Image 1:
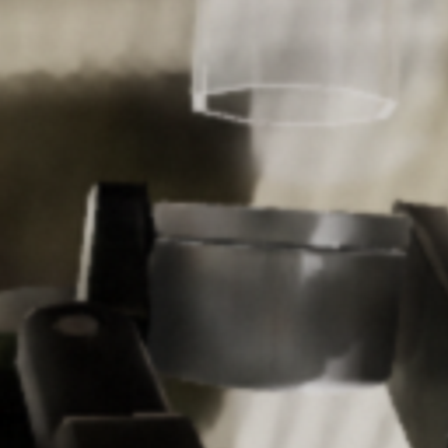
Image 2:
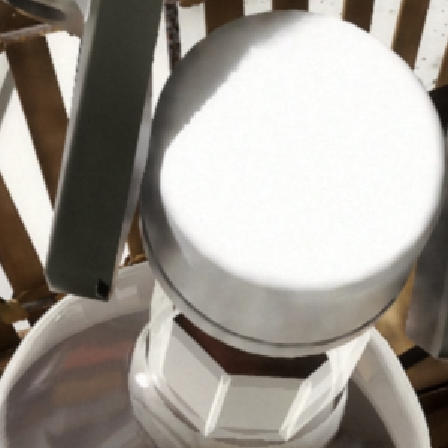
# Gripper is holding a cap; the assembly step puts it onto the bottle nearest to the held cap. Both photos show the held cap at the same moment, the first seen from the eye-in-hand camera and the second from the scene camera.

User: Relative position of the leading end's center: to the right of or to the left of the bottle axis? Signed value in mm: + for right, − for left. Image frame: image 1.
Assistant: -0.7
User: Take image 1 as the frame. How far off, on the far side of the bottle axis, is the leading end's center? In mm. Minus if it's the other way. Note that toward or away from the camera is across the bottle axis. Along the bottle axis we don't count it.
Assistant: -2.5
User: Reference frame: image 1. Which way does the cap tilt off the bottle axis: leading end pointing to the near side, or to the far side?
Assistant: near side
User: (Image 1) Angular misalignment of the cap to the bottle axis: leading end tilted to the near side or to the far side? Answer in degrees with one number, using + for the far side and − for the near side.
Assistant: -7.4
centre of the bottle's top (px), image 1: (292, 107)
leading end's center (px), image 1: (280, 208)
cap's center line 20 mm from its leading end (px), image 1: (271, 370)
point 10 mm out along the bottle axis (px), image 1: (288, 186)
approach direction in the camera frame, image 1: [0.07, -0.99, 0.09]
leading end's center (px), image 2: (278, 219)
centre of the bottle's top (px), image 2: (267, 292)
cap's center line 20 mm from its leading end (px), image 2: (310, 146)
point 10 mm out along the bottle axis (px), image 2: (281, 253)
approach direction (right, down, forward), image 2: [-0.23, 0.39, 0.89]
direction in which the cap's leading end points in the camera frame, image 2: [-0.24, 0.27, 0.93]
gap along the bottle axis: 13.1 mm
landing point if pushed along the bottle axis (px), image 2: (261, 272)
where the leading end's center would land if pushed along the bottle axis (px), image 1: (286, 103)
